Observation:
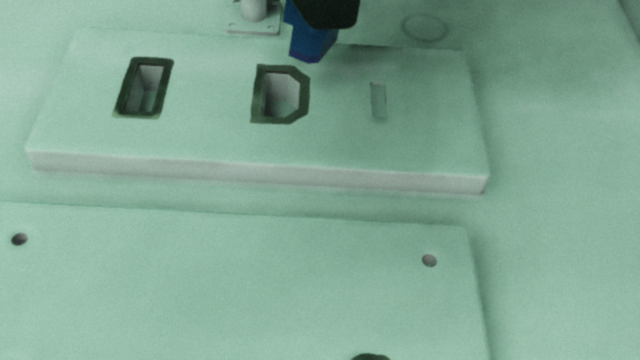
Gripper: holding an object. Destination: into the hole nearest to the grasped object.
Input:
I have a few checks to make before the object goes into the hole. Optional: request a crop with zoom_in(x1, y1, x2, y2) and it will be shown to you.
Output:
zoom_in(230, 0, 400, 170)
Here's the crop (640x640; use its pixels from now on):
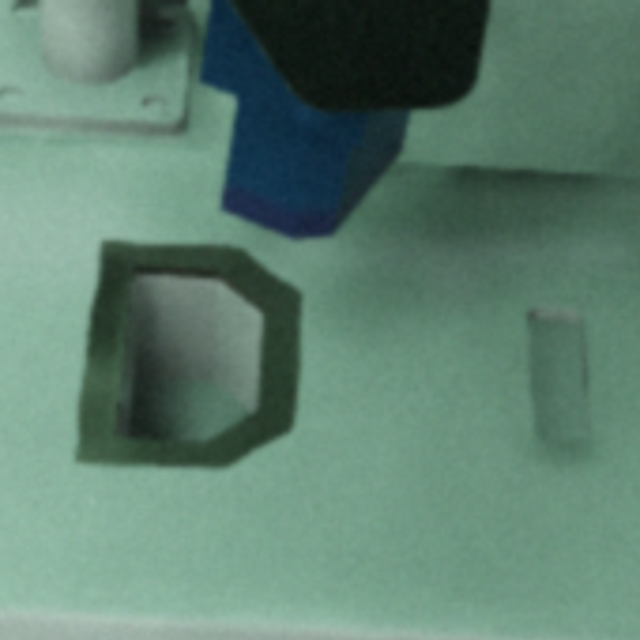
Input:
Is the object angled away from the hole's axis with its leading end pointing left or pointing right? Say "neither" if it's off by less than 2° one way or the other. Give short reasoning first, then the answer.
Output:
Leading end at (318, 173)
10 mm back along its center line: (342, 50)
If it were straight, that would be at (327, 54)
The difference has a component of 15.3 px right
At about 14.79 px/mm, that's 15.3 / 14.79 = 1.0 mm
Its top leans asin(1.0 / 10) = 6° that way, so its leading end points left
Final answer: left
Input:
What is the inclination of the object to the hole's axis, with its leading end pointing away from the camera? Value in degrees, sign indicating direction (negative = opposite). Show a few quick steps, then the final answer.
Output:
Leading end at (318, 173)
10 mm back along its center line: (342, 50)
If it were straight, that would be at (327, 54)
The difference has a component of 6.3 px away from the camera
At about 8.9 px/mm, that's 6.3 / 8.9 = 0.7 mm
Its top leans asin(0.7 / 10) = 4° that way, so its leading end points toward the camera
Final answer: -4
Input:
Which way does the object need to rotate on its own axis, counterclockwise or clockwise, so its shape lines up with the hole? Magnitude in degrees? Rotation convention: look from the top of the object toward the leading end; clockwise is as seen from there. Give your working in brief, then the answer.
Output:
Across its leading end, its midline runs from (270, 153) to (368, 193)
Matched to the hole, that would run from (265, 164) to (372, 182)
So it's rolled about 21° clockwise
Final answer: counterclockwise, 21°
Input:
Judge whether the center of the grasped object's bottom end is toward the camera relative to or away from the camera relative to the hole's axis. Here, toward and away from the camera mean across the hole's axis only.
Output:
away
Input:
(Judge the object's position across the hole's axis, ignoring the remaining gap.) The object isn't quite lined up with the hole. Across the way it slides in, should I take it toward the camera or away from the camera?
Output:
toward
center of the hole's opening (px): (193, 353)
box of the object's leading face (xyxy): [226, 101, 397, 238]
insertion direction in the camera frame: [-0.06, 0.63, 0.77]
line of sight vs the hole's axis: 47°
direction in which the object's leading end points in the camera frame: [-0.17, 0.68, 0.72]
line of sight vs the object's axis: 56°
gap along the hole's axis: 12.2 mm
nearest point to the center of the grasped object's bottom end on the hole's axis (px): (195, 222)
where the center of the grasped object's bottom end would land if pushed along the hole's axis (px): (309, 303)
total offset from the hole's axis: 10.4 mm
